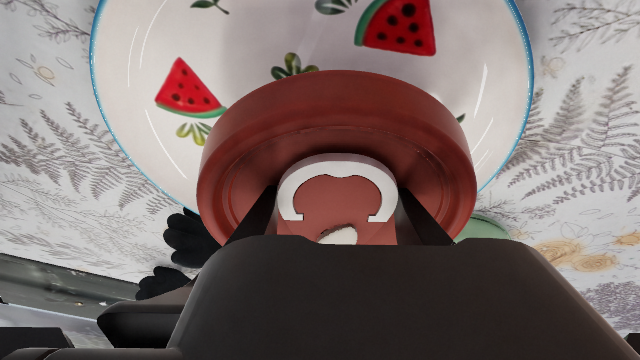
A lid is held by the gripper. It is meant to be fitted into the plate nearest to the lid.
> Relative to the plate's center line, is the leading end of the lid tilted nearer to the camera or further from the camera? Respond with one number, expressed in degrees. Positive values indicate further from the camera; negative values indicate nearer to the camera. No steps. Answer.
1
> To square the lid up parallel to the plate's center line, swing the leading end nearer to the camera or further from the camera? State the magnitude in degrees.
nearer, 1°
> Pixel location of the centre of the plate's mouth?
(308, 138)
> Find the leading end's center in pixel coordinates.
(334, 182)
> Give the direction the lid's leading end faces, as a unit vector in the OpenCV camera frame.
[0.00, -0.75, 0.67]
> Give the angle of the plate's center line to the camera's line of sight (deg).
43°
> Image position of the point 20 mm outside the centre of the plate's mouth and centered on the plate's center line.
(305, 167)
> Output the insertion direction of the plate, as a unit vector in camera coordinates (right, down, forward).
[0.05, -0.76, 0.65]
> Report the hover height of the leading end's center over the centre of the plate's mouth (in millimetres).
28.1 mm
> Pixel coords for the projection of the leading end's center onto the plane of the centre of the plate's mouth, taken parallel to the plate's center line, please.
(336, 140)
